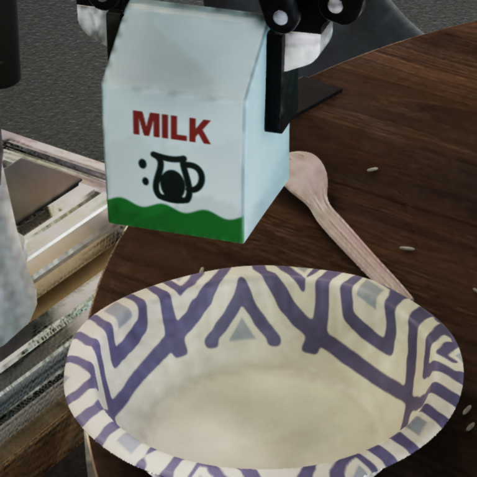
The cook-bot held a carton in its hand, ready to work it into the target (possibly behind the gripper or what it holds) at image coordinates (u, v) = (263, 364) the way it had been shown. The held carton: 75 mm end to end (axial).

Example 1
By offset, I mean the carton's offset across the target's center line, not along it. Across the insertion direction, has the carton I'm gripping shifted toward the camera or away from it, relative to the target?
It has shifted toward the camera.

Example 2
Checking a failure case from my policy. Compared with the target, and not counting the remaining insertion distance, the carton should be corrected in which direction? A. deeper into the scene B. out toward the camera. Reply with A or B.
A

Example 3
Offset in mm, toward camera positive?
1.4 mm

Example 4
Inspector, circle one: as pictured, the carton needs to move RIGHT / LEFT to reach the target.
Right
